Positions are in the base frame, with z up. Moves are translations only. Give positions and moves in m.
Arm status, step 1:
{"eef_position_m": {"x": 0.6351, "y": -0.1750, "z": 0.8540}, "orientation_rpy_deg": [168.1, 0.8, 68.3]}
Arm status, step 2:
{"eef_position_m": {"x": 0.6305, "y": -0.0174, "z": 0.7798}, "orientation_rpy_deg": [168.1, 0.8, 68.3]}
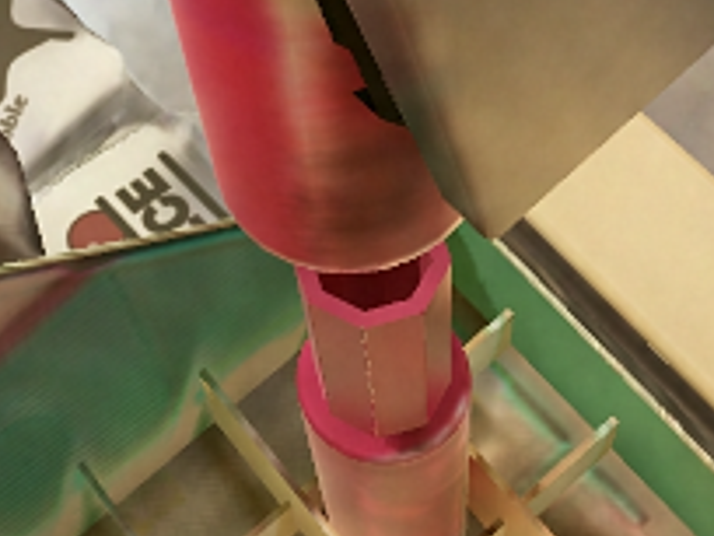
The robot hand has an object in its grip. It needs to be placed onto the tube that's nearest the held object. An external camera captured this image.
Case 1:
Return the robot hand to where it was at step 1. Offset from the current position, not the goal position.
{"x": 0.0046, "y": -0.1576, "z": 0.0742}
